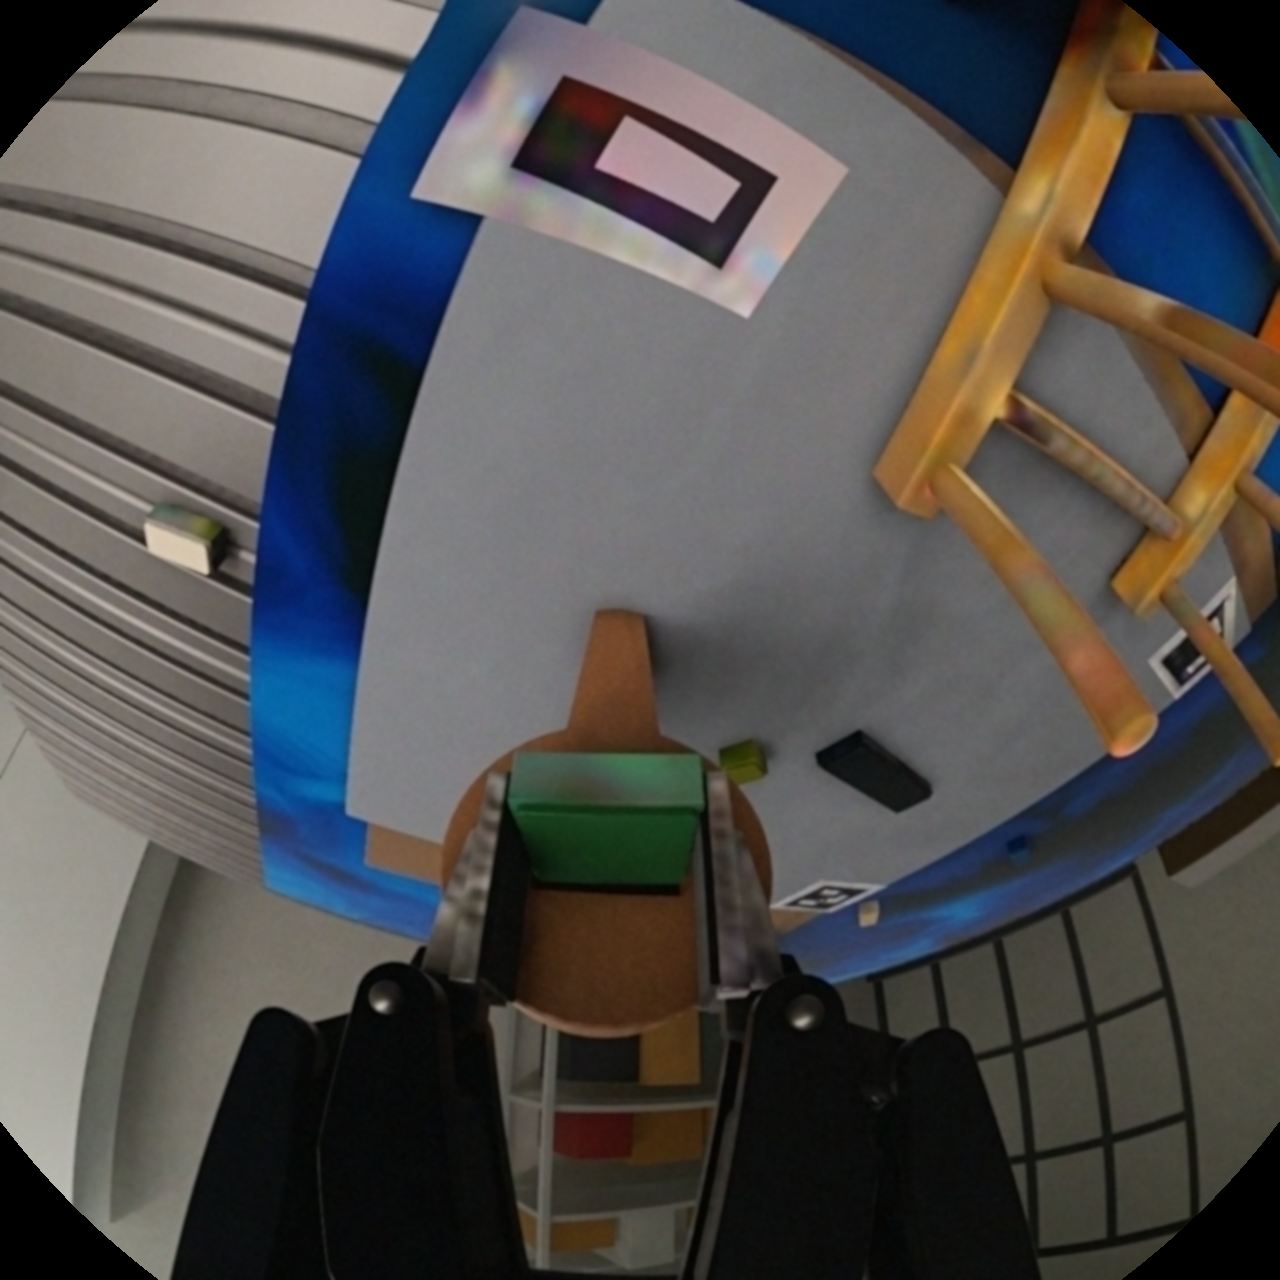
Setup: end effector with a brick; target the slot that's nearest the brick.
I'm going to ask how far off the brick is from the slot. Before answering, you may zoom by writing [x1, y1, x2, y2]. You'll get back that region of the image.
[440, 720, 770, 1050]
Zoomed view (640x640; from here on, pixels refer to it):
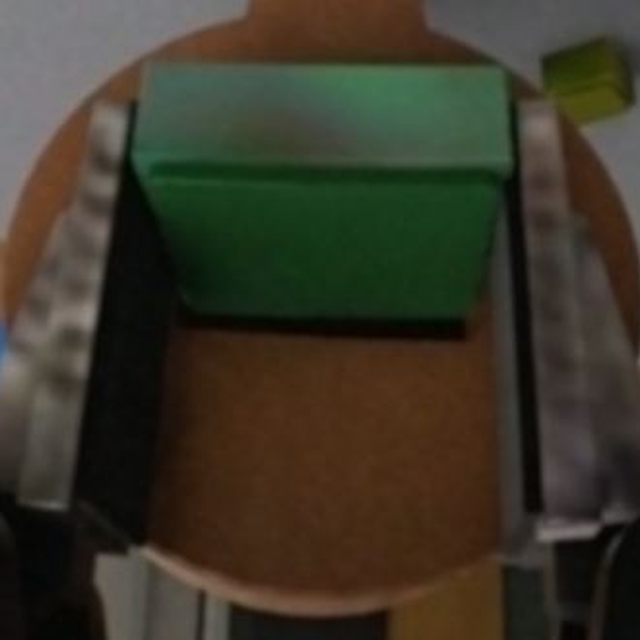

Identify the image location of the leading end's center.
(331, 274)

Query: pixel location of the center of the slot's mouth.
(324, 272)

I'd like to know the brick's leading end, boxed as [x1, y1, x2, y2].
[184, 223, 478, 322]

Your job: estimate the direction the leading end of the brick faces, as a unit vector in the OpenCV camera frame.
[-0.02, 0.73, 0.68]

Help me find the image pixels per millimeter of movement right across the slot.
8.9

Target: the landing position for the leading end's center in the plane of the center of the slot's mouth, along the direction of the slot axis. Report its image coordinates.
(330, 287)

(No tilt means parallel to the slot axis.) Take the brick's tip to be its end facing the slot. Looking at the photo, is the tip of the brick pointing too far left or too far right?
It's pointing too far right.

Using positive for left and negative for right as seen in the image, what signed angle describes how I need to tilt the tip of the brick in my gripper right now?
4°

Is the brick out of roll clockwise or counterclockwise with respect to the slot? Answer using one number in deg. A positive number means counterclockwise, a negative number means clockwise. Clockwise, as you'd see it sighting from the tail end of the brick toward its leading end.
+1

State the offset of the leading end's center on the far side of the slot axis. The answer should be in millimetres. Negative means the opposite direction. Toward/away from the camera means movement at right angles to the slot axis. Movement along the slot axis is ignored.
-2

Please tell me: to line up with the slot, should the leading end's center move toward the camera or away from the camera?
Away

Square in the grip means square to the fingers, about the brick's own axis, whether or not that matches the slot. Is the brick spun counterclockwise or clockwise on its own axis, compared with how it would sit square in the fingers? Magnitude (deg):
Counterclockwise, 1°

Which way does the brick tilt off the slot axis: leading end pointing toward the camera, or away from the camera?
Toward

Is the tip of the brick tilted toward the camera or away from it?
toward
